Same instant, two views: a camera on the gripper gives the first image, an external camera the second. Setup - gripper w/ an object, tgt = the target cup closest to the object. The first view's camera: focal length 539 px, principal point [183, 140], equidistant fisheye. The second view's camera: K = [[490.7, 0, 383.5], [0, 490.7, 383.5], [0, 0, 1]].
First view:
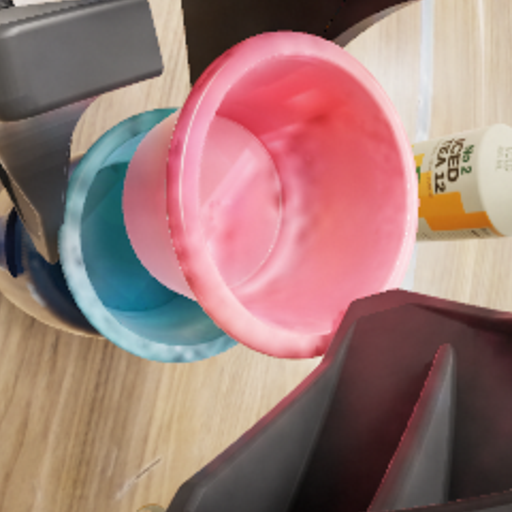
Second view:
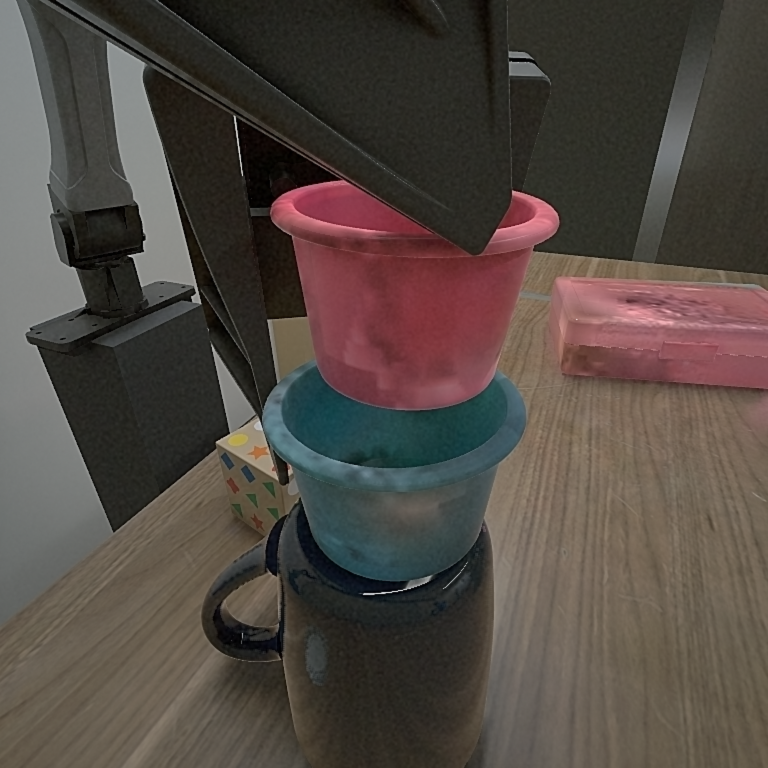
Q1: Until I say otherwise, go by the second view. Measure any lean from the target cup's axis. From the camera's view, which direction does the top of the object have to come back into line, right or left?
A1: Left
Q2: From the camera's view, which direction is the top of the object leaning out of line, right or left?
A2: Right
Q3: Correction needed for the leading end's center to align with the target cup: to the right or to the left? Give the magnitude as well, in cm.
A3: left, 0.4 cm
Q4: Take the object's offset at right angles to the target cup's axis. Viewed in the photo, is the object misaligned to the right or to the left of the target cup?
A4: Right
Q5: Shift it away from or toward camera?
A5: Toward
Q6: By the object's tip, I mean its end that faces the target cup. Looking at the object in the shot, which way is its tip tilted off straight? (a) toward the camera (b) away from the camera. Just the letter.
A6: b
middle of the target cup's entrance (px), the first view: [189, 234]
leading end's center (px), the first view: [208, 203]
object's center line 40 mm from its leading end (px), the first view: [302, 194]
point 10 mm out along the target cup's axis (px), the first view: [206, 234]
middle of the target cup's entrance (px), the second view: [393, 396]
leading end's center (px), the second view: [405, 362]
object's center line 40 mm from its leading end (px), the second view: [412, 226]
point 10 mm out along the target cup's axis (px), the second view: [393, 366]
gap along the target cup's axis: 0.7 cm
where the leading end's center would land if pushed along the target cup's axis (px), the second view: [405, 382]
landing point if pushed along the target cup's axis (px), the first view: [196, 204]
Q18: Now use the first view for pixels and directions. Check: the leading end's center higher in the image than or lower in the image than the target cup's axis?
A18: higher
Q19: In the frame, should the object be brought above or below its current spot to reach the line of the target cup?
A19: Below
